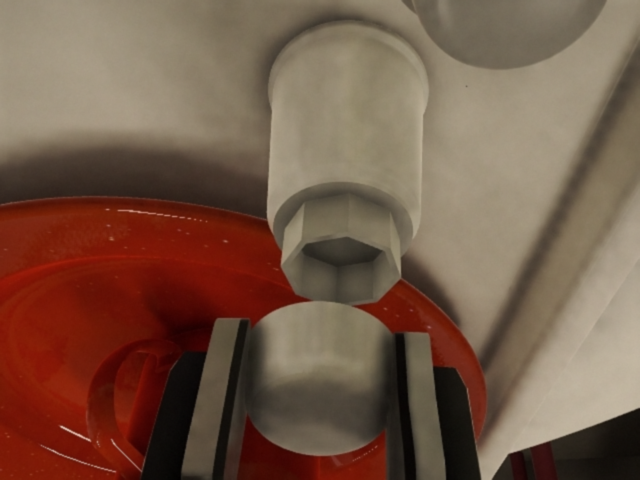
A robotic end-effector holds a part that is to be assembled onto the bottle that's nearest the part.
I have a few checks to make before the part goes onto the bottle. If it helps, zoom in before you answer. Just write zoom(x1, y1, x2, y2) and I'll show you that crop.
zoom(150, 120, 510, 480)
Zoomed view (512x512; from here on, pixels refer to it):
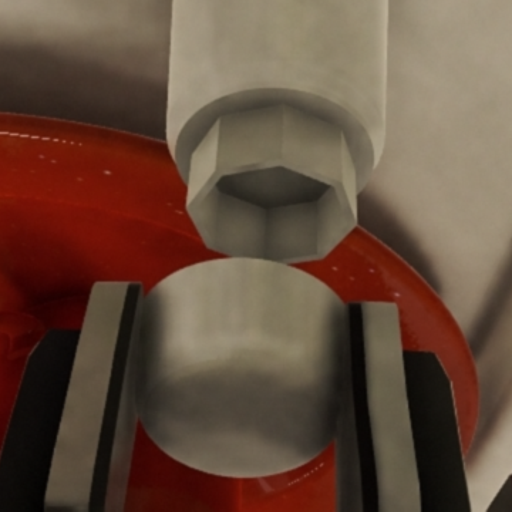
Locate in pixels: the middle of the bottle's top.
(271, 216)
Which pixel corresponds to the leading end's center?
(244, 336)
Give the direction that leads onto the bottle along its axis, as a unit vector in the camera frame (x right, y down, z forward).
[0.05, -0.74, 0.67]
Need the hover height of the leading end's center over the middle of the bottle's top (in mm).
17.8 mm
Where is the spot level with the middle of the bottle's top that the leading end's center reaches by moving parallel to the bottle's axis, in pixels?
(249, 241)
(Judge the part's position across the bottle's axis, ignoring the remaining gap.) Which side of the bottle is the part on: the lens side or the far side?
the far side
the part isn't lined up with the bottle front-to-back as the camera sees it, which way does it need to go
forward, toward the camera
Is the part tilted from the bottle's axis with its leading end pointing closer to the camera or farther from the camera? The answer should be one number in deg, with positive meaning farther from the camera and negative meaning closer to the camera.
9
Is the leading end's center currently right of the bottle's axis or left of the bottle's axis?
Left
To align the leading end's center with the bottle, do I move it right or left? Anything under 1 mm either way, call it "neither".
Right
